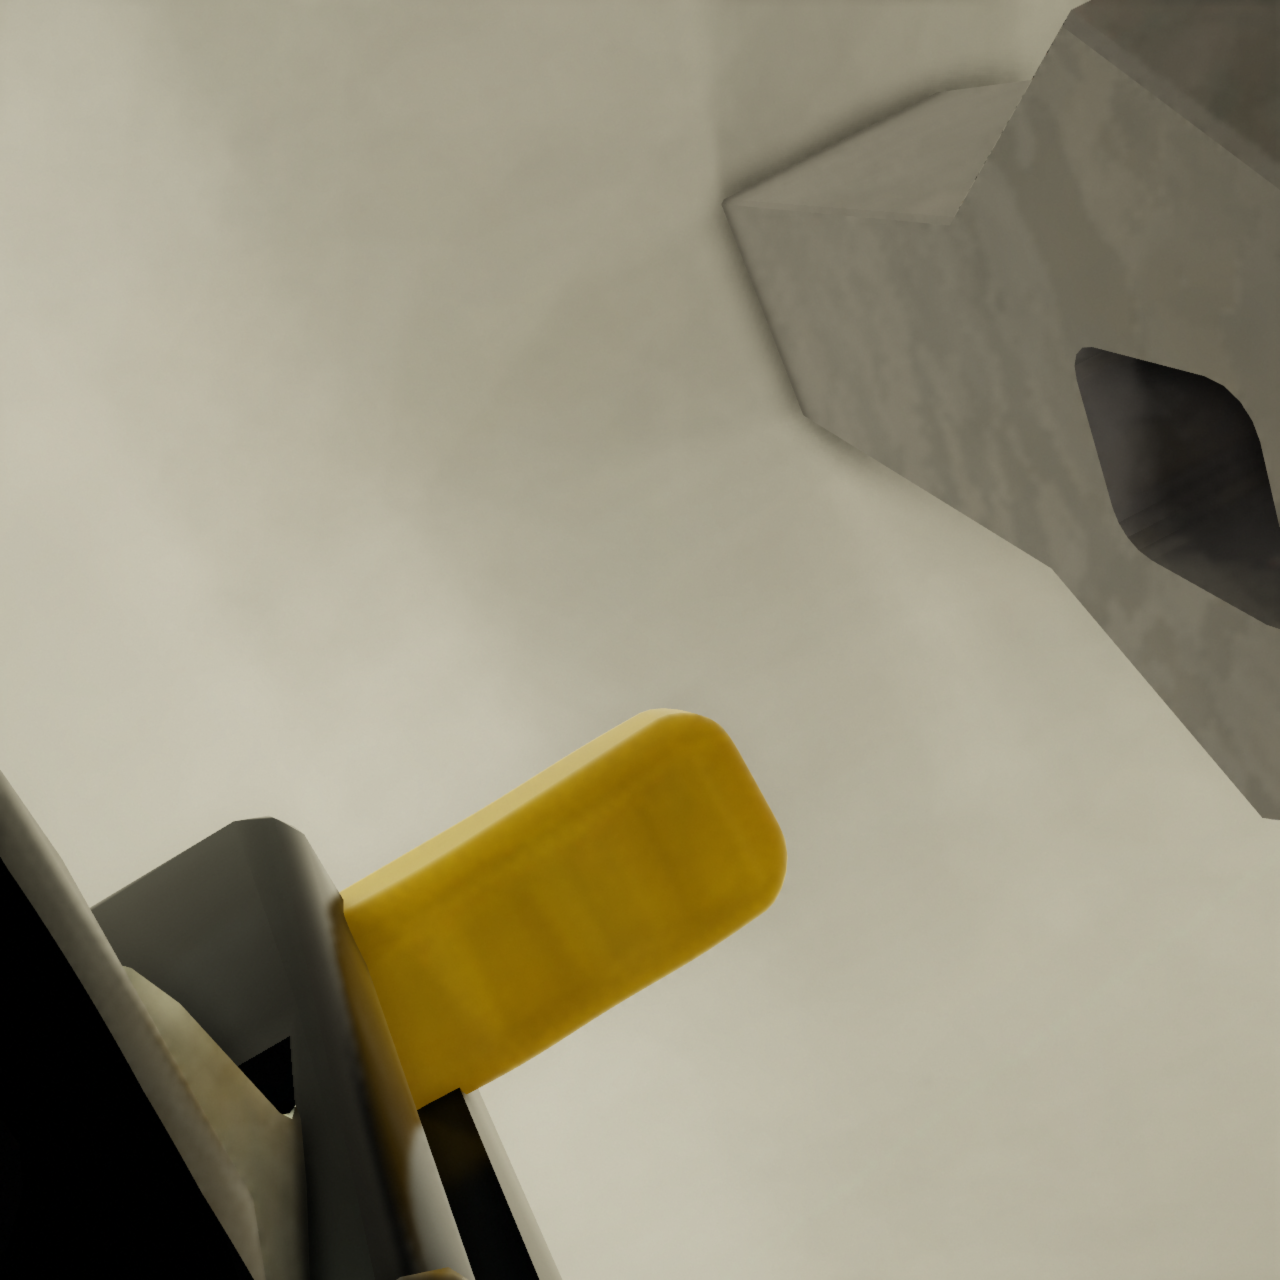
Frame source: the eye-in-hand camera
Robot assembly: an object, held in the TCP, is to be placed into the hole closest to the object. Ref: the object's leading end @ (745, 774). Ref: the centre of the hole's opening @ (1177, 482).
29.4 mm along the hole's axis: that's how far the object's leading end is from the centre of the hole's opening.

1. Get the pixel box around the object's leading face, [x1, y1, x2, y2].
[685, 692, 816, 870]

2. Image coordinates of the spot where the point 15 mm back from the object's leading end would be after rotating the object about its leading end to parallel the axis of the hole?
(503, 900)

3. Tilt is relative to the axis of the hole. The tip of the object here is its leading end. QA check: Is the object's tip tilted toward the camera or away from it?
The tip is tilted 4° away from the camera.

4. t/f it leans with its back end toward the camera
true

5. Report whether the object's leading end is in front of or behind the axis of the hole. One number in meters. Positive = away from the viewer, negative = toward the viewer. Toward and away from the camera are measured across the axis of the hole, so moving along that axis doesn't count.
-0.0002

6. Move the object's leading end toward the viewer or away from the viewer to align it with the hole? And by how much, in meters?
0.0002 m away

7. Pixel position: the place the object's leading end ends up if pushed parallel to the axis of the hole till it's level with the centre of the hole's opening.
(1209, 533)

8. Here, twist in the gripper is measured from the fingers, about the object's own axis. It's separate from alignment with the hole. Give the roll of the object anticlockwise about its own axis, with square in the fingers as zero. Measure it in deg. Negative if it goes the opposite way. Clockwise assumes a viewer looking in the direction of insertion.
+21

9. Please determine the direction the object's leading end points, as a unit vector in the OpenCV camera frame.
[0.86, -0.50, 0.11]

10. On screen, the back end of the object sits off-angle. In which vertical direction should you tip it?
Up

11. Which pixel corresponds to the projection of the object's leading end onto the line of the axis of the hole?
(717, 720)

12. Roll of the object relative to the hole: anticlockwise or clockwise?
Anticlockwise

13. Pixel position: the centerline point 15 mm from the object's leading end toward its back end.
(509, 916)

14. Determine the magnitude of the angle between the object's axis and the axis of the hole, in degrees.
5
